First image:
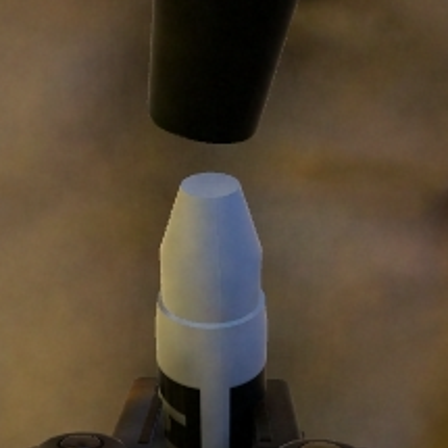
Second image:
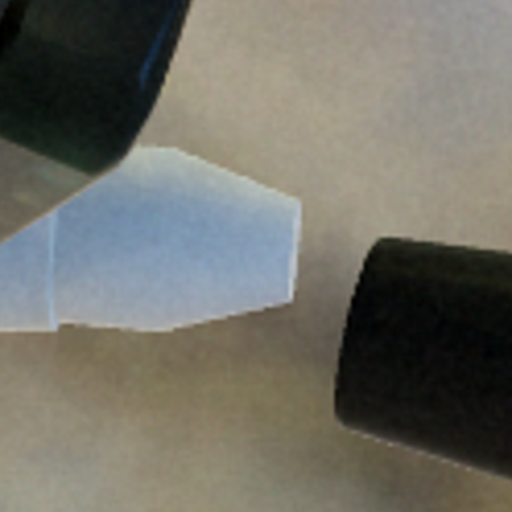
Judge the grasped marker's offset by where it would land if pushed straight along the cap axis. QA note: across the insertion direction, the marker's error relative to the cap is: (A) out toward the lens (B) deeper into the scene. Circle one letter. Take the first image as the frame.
A
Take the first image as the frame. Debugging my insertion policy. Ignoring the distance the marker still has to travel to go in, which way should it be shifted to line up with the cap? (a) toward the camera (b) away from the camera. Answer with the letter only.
b
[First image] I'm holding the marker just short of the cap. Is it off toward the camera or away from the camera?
It's off toward the camera.
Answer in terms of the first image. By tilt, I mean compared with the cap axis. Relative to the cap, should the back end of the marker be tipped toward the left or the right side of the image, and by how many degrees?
Toward the left side, 11 degrees
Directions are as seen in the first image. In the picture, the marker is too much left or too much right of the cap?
Too much right
